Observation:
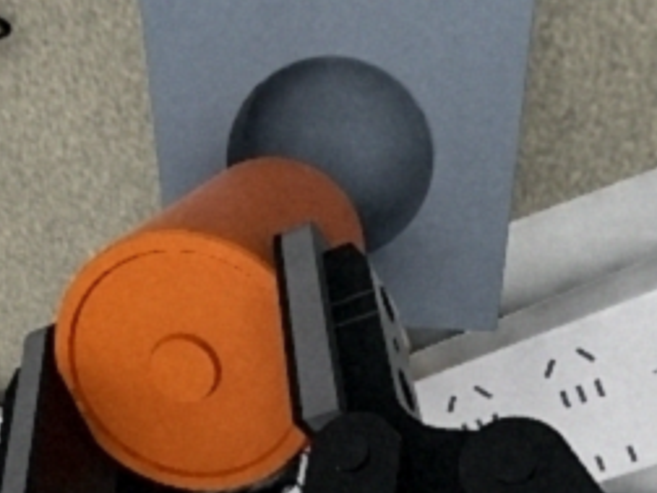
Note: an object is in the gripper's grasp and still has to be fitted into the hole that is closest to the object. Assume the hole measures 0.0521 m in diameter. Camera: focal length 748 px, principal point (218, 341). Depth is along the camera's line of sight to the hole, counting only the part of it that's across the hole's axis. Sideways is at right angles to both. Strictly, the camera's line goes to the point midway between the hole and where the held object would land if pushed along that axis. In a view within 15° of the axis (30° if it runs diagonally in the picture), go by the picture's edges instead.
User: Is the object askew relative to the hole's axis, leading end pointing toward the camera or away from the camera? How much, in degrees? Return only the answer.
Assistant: 6 deg away
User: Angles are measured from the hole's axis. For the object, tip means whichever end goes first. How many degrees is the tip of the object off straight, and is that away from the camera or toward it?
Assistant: 6°, away from the camera
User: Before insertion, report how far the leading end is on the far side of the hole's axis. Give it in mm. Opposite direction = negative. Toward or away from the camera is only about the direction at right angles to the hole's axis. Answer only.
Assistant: 24.8
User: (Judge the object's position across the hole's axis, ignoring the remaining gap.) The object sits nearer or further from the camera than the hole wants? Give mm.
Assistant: Further, 24.8 mm.
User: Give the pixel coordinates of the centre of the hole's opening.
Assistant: (326, 165)
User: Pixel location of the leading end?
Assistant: (272, 249)
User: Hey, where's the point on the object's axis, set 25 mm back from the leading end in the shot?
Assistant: (252, 276)
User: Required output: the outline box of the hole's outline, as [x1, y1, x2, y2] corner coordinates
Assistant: [227, 56, 432, 260]
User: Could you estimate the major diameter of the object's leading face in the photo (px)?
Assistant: 181
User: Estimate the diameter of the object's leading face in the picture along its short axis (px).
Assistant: 173
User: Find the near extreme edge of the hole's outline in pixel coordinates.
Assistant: (373, 65)
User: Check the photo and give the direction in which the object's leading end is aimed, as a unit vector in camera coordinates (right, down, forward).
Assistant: [0.25, -0.37, 0.89]
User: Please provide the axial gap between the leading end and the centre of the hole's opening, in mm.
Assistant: 5.7
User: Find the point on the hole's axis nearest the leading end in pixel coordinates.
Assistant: (323, 171)
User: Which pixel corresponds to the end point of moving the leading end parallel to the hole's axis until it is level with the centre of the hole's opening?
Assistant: (276, 241)
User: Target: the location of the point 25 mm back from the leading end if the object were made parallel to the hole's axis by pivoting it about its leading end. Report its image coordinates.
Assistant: (253, 287)
